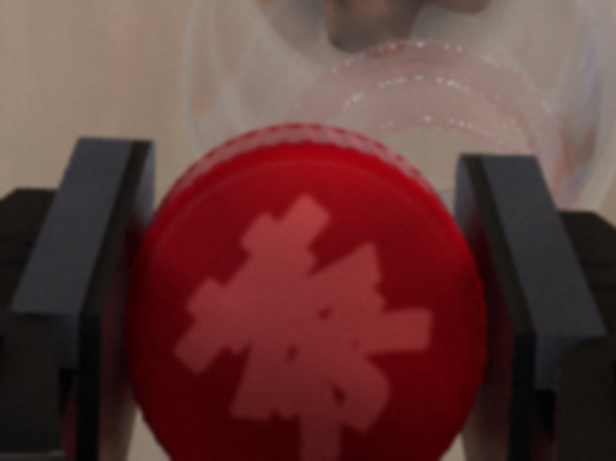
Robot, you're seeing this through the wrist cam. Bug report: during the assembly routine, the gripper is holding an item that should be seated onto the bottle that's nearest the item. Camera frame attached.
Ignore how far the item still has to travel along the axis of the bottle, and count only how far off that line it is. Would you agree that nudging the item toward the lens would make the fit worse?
Yes
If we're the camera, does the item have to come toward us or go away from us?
away from us
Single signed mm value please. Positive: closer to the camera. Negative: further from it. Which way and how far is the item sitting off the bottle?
0.6
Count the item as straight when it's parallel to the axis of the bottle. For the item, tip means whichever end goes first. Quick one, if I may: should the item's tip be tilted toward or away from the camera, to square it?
Toward
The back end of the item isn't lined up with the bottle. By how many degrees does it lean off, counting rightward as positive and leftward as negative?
+3°
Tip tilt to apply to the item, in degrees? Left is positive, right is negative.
-3°
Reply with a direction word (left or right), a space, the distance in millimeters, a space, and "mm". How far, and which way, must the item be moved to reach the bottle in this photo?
right 11.6 mm
